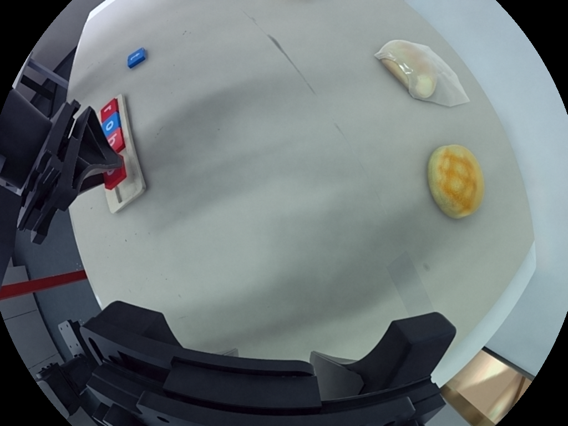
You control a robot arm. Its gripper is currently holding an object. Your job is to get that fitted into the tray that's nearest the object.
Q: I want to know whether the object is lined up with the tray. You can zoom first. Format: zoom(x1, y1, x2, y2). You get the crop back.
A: zoom(60, 140, 170, 250)
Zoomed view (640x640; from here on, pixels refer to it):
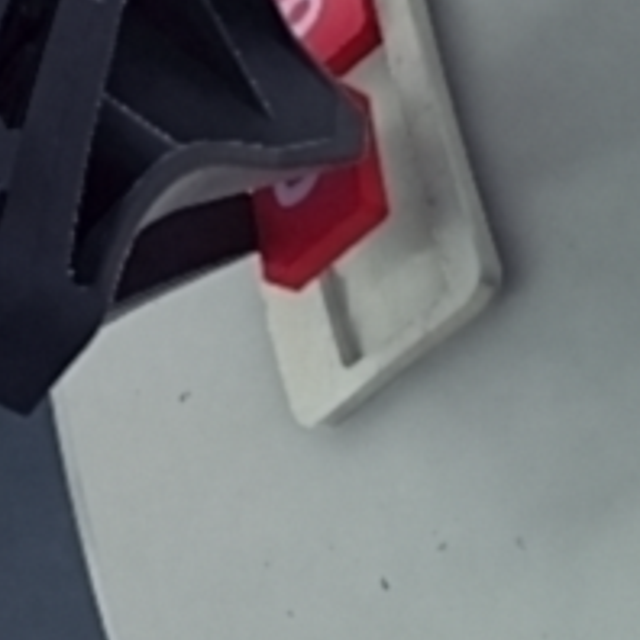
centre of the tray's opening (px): (356, 191)
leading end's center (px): (330, 192)
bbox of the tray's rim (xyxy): [280, 21, 451, 373]
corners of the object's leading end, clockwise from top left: (275, 171), (370, 89), (393, 217), (294, 298)
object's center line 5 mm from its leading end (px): (314, 186)
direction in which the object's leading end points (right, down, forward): [0.02, 0.12, 0.99]
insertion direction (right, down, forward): [-0.02, 0.06, 1.00]
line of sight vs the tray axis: 46°
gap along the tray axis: 12.1 mm
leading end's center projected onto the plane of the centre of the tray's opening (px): (366, 205)
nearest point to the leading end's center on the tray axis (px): (320, 178)
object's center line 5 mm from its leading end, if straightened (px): (314, 187)
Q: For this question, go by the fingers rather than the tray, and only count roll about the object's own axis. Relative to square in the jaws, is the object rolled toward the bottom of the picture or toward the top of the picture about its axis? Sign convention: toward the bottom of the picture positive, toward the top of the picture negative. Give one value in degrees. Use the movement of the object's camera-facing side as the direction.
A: 1
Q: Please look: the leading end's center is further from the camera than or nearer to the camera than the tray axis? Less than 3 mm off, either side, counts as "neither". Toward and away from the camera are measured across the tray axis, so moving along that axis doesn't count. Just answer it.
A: nearer
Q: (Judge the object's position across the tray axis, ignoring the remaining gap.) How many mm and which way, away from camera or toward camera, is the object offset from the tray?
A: 4.7 mm toward the camera.
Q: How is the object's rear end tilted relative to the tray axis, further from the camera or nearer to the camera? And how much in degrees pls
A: further, 3°
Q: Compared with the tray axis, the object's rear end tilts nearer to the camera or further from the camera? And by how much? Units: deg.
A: further, 3°
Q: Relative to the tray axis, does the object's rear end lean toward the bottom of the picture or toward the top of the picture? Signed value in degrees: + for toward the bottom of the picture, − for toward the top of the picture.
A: -3
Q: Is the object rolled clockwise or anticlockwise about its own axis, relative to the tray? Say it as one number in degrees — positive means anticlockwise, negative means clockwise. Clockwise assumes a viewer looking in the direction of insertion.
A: -1
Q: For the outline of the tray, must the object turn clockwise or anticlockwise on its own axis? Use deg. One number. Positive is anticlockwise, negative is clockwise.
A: 1
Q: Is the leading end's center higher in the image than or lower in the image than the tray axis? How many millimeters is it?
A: lower, 2.1 mm
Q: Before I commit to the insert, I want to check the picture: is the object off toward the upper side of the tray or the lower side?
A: It's off toward the lower side in the picture.
